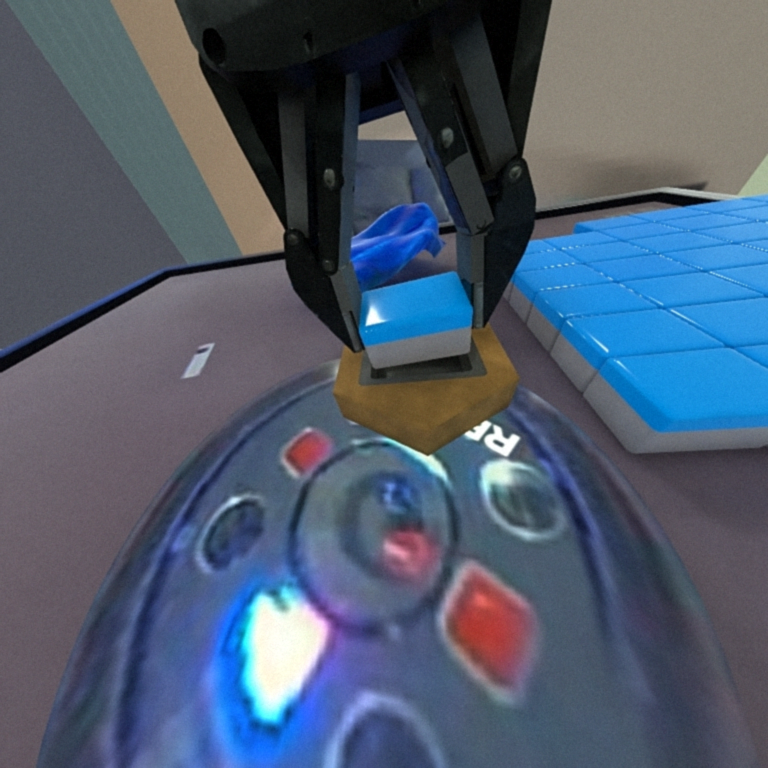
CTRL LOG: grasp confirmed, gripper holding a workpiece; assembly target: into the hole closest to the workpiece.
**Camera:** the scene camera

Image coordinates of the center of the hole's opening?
[417, 352]

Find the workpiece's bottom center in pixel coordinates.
[416, 340]

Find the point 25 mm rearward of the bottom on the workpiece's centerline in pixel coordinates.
[410, 302]

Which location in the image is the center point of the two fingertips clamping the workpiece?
[415, 332]

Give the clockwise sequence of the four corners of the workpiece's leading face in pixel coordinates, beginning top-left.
[374, 329], [455, 312], [470, 354], [373, 370]

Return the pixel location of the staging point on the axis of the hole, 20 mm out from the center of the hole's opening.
[416, 322]

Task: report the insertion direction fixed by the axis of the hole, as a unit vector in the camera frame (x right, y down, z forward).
[0.14, 0.70, 0.70]

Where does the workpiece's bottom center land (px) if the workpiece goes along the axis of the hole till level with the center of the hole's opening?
[417, 352]

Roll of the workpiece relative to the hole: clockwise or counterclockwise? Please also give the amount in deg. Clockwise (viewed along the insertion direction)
counterclockwise, 1°

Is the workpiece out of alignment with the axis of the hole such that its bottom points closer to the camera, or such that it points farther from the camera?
farther

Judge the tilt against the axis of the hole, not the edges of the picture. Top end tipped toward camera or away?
toward

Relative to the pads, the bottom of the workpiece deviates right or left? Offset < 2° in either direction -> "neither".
neither

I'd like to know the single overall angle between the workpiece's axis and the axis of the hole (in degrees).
8°
